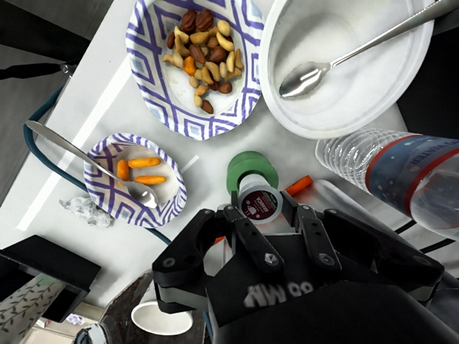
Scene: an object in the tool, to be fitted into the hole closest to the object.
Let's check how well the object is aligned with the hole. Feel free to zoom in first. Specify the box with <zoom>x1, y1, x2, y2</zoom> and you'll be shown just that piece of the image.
<zoom>210, 140, 310, 240</zoom>
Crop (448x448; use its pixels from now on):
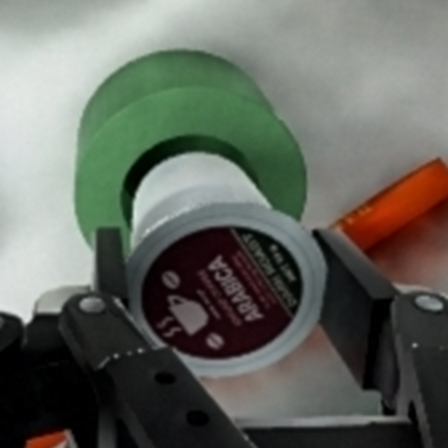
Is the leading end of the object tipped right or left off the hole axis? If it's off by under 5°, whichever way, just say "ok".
ok
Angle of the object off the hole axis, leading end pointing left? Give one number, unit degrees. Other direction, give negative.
+1
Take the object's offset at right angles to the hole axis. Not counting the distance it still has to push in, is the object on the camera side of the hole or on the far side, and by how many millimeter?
On the camera side, 2 mm.
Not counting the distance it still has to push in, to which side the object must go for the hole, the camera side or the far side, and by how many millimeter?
To the far side, 2 mm.
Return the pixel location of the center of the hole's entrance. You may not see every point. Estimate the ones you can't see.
[189, 198]
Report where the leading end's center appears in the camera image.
[193, 206]
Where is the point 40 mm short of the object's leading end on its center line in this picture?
[217, 284]
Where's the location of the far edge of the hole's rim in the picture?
[205, 255]
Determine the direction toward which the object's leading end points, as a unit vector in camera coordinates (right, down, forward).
[0.00, -0.39, 0.92]
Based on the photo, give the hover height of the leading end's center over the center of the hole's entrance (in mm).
9 mm
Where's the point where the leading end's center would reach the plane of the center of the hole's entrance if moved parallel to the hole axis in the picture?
[189, 192]
